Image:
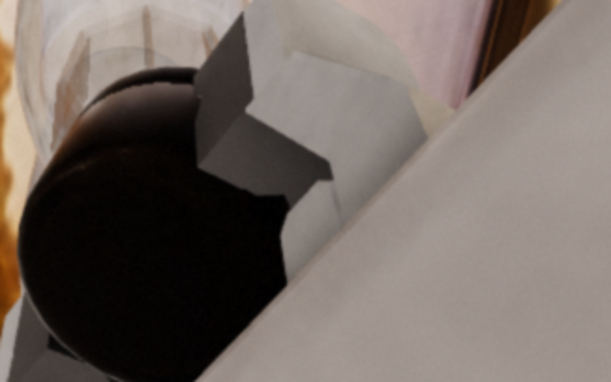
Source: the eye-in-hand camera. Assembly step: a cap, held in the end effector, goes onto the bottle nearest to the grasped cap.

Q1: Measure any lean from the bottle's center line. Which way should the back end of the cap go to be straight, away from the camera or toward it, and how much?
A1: Away from the camera, 11 degrees.

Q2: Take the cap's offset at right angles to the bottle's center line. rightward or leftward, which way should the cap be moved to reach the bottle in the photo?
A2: leftward

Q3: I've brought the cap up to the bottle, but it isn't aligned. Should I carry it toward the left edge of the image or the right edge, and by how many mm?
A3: The left edge, 4.2 mm

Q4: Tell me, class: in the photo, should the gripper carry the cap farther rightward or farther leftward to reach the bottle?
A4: It should carry it farther leftward.

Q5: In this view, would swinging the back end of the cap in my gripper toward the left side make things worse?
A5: Yes

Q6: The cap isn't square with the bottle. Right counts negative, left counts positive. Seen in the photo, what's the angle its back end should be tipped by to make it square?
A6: -16°
